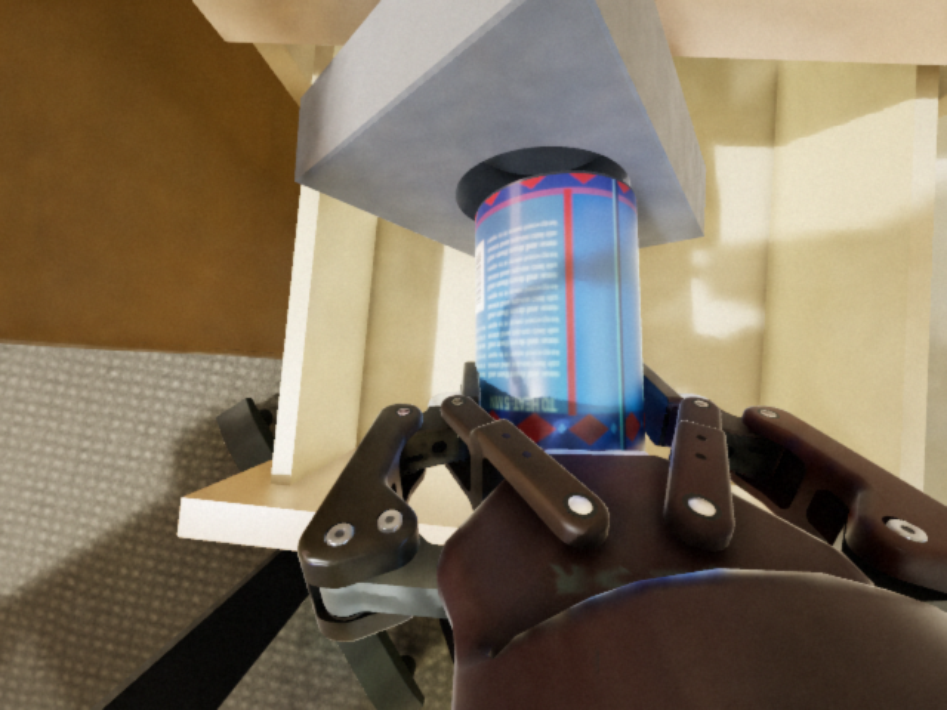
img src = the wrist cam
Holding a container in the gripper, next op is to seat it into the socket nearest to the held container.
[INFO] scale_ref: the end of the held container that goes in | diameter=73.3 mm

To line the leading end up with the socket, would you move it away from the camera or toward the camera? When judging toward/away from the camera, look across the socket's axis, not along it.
Toward
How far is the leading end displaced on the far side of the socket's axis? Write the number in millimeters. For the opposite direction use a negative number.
+9.7
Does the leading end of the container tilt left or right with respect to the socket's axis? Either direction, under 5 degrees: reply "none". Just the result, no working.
none
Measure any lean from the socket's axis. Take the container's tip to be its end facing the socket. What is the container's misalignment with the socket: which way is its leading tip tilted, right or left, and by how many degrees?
Left, 3 degrees
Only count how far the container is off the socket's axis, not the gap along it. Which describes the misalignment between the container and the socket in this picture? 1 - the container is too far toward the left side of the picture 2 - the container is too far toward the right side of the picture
2
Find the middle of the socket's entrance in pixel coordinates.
(538, 201)
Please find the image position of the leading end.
(551, 216)
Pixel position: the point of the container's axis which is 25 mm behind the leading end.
(552, 266)
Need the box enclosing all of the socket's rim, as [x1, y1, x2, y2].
[455, 146, 630, 234]
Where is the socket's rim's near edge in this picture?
(538, 146)
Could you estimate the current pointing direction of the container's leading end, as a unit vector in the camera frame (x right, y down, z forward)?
[0.00, -1.00, 0.07]
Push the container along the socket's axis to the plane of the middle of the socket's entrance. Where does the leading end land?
(551, 210)
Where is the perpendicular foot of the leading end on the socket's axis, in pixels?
(538, 206)
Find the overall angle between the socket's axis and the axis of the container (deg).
4 degrees
